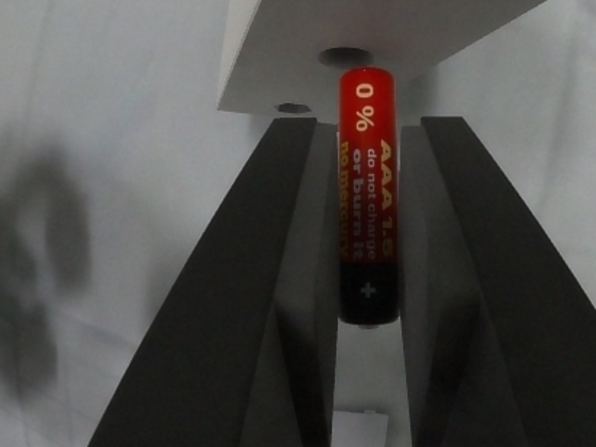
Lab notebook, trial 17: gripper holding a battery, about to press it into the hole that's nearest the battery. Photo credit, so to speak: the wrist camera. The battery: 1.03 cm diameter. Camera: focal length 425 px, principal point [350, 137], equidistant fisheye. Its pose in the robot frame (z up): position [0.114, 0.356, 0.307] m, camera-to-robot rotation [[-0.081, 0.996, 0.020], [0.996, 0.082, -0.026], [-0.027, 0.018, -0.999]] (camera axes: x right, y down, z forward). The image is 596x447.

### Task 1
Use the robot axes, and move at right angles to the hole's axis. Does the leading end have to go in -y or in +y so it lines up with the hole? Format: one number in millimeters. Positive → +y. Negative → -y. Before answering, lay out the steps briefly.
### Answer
Move right ≈ -4.0 mm, along [-0.06, 1.00, -0.02]
Move away from the camera ≈ 0.1 mm, along [0.23, 0.00, -0.97]
y: -4.0 × 1.0 + 0.1 × 0.0 = -4.0 mm
Answer: -4.0
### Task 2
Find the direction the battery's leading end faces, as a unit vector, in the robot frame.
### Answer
[-0.95, -0.08, -0.30]
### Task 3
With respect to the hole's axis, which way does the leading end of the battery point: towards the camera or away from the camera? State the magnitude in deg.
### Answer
4 deg away
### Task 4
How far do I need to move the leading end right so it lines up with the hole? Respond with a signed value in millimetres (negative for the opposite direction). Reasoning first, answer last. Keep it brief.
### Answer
Leading end at [367, 75], hole at [346, 58]
Gap along the axis ≈ 3.3 mm
Pushed straight in, it lands at [367, 59]
Its miss has a component of 21.1 px right
Scale that way ≈ 5.35 px/mm
Offset = 21.1 / 5.35 = 3.9 mm
Answer: -3.9
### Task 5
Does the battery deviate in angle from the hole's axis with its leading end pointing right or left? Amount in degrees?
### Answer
1 deg left
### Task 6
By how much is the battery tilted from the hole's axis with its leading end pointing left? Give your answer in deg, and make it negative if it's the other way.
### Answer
1
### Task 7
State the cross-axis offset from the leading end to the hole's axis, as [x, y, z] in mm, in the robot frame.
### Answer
[0.3, -3.9, 0.0]
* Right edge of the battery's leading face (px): [394, 76]
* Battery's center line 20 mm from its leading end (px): [368, 183]
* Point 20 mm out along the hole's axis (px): [343, 165]
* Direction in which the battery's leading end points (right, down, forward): [0.00, -0.96, 0.28]
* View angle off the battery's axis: 65 deg
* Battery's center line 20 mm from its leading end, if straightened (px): [365, 184]
